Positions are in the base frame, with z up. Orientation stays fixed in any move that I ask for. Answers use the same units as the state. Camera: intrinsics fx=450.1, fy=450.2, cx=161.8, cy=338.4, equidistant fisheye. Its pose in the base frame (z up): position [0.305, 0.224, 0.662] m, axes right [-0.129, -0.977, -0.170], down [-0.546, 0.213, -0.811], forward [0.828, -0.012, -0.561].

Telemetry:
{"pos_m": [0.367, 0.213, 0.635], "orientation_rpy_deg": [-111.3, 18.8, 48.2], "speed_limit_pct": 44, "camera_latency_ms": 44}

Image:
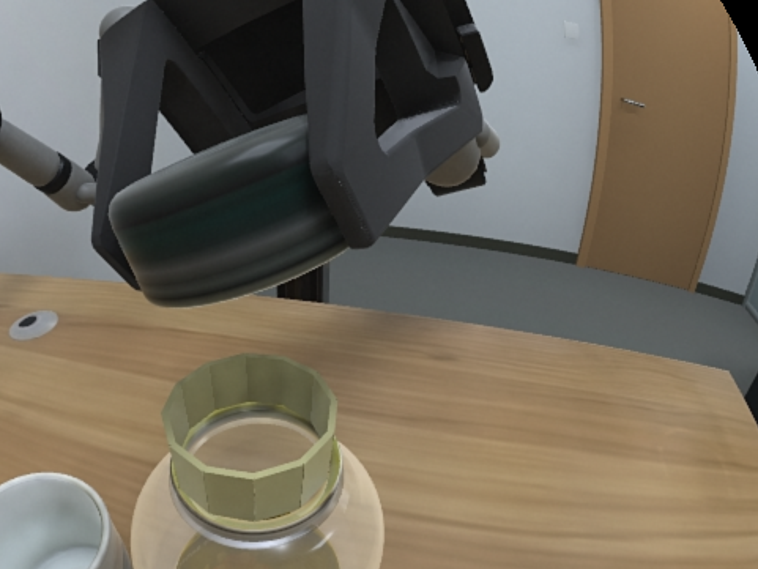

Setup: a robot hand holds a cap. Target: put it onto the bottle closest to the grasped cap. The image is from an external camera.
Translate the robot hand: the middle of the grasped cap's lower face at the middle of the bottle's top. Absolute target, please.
[0.362, 0.218, 0.603]
